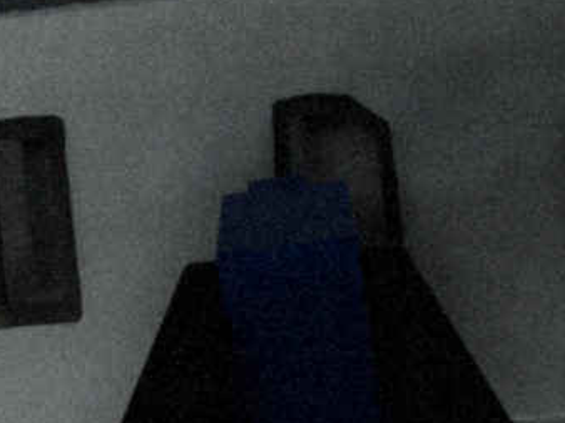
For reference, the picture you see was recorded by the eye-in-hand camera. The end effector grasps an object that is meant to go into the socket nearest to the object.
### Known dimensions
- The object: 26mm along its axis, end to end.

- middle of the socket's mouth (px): (335, 195)
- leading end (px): (295, 248)
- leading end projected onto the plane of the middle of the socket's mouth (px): (302, 242)
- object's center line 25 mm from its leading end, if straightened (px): (250, 287)
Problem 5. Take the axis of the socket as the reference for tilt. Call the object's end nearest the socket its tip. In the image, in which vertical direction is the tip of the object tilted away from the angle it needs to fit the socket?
Up
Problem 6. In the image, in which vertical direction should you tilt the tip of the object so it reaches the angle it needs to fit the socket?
Down
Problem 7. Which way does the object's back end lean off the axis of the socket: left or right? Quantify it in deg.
right, 10.4°
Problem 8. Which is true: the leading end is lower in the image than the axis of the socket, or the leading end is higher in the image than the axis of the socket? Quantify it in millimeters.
lower, 5.4 mm
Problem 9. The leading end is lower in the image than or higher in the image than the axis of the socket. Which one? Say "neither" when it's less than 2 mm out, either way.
lower
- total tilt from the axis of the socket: 16.8°
